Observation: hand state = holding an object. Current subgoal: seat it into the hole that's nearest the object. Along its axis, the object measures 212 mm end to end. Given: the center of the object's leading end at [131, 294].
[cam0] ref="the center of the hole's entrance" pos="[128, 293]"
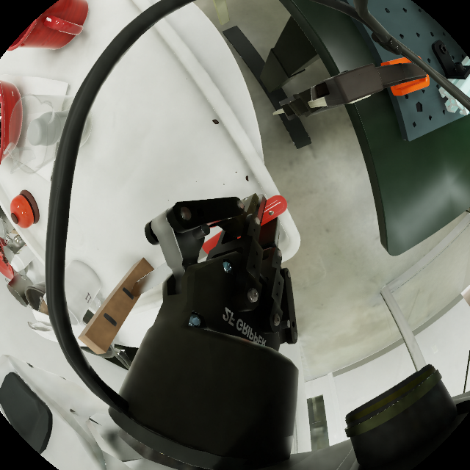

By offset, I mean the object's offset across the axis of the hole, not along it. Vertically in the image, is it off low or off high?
Low
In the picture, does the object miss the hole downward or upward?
It misses downward in the picture.
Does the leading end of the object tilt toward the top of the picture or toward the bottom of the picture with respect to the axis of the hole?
Down
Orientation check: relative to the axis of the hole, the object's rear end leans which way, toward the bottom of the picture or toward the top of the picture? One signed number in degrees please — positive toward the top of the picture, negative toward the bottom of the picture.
2
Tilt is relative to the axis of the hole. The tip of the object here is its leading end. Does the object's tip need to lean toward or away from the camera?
It needs to lean away from the camera.
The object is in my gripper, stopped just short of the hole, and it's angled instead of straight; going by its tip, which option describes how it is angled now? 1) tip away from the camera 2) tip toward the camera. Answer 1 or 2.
2
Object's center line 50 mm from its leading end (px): [154, 279]
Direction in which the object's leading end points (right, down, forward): [-0.82, 0.51, 0.27]
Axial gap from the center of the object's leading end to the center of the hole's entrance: 1.7 mm
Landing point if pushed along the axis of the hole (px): [130, 294]
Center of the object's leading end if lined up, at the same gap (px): [129, 292]
